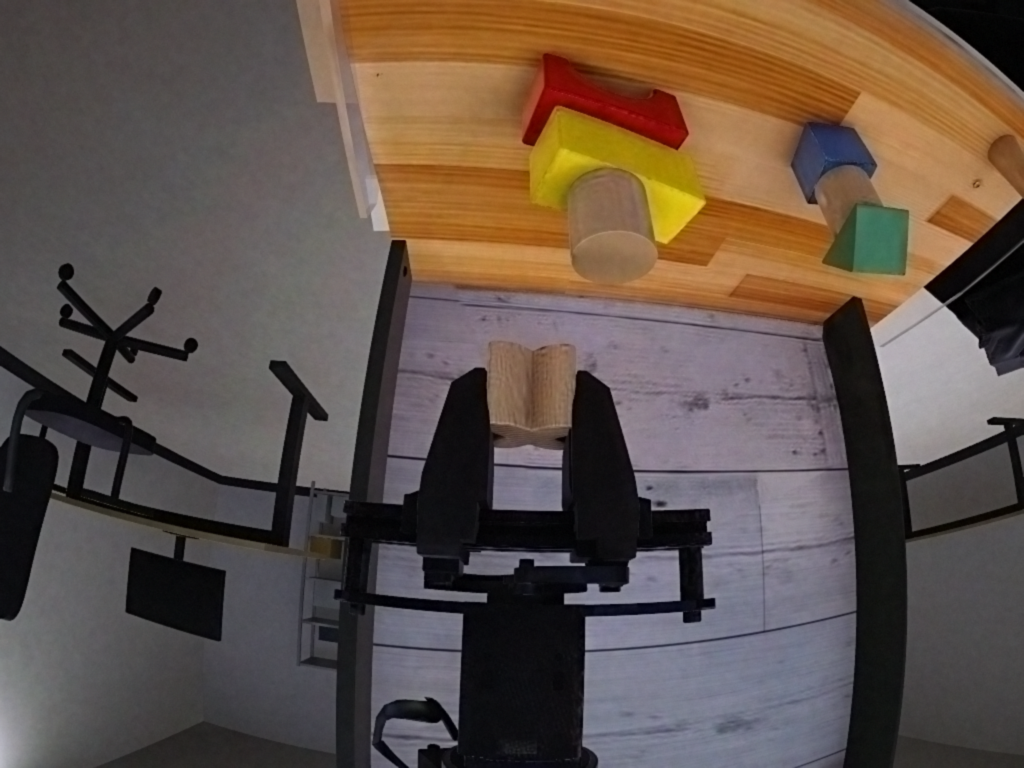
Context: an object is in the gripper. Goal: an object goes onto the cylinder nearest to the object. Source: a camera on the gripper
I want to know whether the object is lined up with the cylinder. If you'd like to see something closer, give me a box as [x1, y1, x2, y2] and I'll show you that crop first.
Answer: [340, 60, 770, 490]
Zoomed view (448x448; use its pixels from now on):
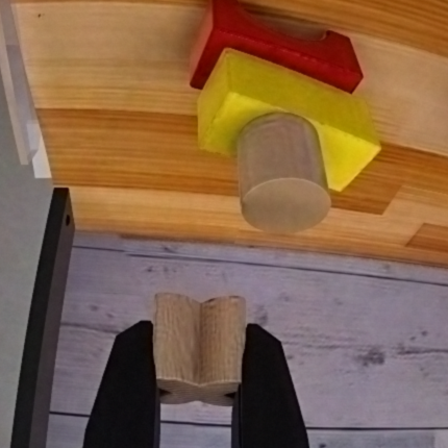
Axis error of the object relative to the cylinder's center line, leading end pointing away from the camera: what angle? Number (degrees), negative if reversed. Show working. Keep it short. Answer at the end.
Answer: Leading end at (199, 313)
20 mm back along its center line: (197, 378)
If it were straight, that would be at (198, 378)
The difference has a component of 0.1 px away from the camera
At about 1.17 px/mm, that's 0.1 / 1.17 = 0.1 mm
Its rear end leans asin(0.1 / 20) = 0° that way
Answer: 0
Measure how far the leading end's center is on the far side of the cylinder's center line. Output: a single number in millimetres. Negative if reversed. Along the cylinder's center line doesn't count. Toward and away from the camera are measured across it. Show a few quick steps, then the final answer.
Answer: Leading end at (199, 313), cylinder at (285, 208)
Gap along the axis ≈ 32.0 mm
Pushed straight on, it lands at (200, 224)
Its miss has a component of 13.4 px away from the camera
Scale that way ≈ 1.87 px/mm
Offset = 13.4 / 1.87 = 7.2 mm
Answer: 7.2
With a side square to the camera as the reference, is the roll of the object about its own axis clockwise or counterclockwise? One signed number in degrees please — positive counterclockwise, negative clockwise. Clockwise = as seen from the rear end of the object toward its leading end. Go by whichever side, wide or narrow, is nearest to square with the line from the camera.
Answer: -1
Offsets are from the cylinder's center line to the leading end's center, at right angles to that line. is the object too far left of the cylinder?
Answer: yes
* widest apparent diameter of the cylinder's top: 91 px
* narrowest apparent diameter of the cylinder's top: 56 px
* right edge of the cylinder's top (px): (331, 208)
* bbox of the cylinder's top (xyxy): [240, 178, 331, 234]
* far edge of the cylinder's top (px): (283, 234)
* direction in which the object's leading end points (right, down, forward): [0.04, -0.92, 0.38]
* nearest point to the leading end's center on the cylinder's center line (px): (294, 299)
